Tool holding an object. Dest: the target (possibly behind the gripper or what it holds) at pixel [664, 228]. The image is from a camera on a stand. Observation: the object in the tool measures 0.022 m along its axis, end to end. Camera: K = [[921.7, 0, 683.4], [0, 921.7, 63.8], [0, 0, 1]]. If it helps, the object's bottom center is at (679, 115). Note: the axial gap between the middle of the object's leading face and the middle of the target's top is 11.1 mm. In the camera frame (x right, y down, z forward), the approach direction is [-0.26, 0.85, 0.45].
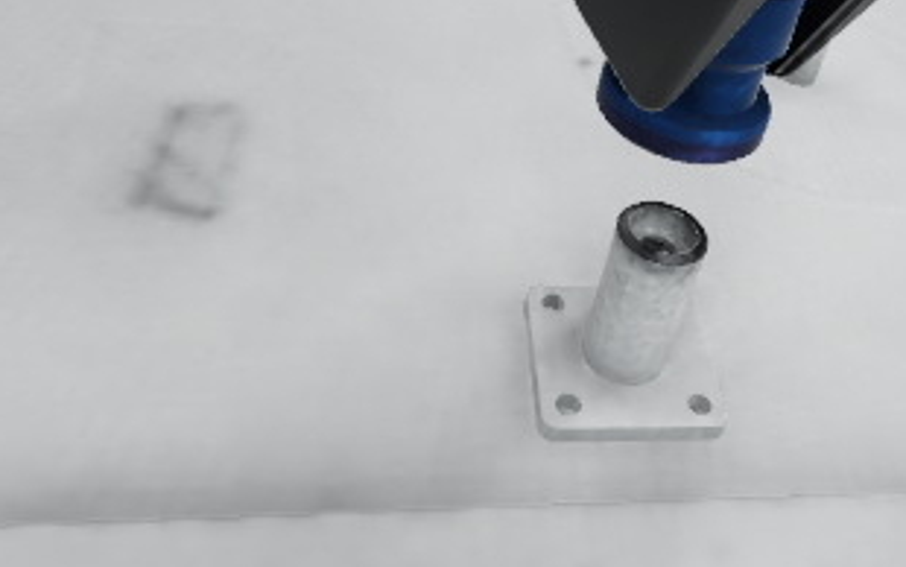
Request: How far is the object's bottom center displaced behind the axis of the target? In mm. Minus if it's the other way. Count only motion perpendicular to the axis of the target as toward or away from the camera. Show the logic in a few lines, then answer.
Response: Bottom at (679, 115), target at (664, 228)
Gap along the axis ≈ 11.1 mm
Pushed straight on, it lands at (646, 219)
Its miss has a component of 3.7 px away from the viewer
Scale that way ≈ 6.8 px/mm
Offset = 3.7 / 6.8 = 0.5 mm
Final answer: +0.5
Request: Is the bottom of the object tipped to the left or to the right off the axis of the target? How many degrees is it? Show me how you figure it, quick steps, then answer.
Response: Bottom at (679, 115)
10 mm back along its center line: (710, 10)
If it were straight, that would be at (712, 10)
The difference has a component of 1.3 px to the left
At about 12.7 px/mm, that's 1.3 / 12.7 = 0.1 mm
Its top leans asin(0.1 / 10) = 1° that way, so its bottom points to the right
Final answer: 1° right
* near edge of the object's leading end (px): (663, 161)
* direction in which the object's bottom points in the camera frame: [-0.25, 0.85, 0.46]
